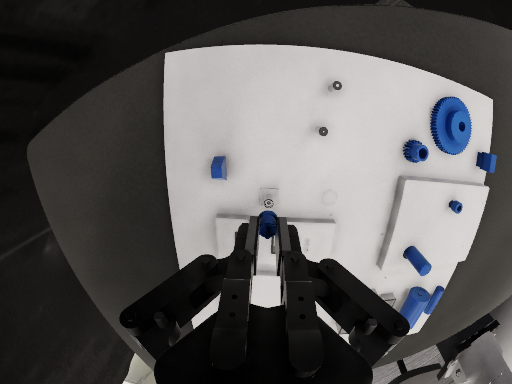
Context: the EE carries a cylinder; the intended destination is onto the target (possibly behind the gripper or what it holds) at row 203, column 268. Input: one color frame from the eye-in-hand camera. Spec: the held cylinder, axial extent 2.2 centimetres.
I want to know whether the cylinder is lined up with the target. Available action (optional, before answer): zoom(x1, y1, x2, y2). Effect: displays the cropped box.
zoom(220, 170, 320, 270)
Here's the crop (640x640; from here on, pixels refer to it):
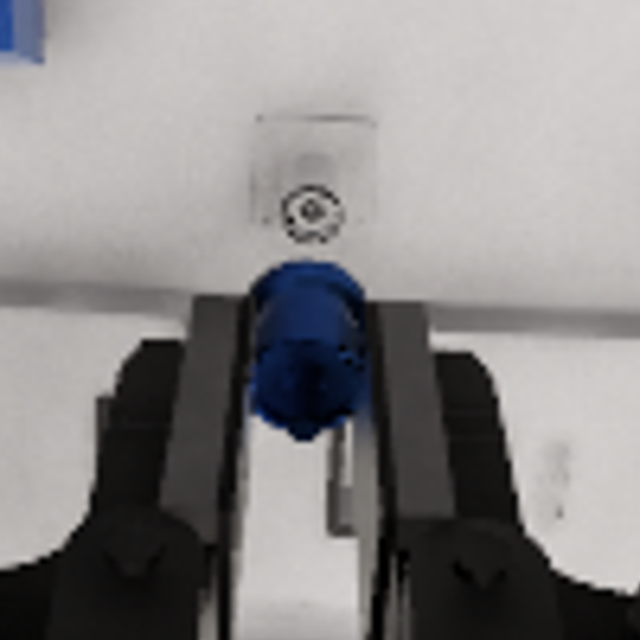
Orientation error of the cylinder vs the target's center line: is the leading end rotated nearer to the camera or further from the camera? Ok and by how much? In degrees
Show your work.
Leading end at (305, 308)
20 mm back along its center line: (303, 417)
If it were straight, that would be at (299, 389)
The difference has a component of 28.8 px further from the camera
At about 8.49 px/mm, that's 28.8 / 8.49 = 3.4 mm
Its back end leans asin(3.4 / 20) = 10° that way, so its leading end points nearer to the camera
So: nearer, 10 degrees
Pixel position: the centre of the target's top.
(311, 217)
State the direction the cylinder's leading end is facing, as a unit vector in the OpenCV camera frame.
[0.05, -0.46, 0.88]
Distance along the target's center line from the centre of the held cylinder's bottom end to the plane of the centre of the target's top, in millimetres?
29.5 mm
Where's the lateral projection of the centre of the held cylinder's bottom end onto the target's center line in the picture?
(305, 307)
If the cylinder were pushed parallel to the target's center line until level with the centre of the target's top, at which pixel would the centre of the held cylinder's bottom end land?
(311, 217)
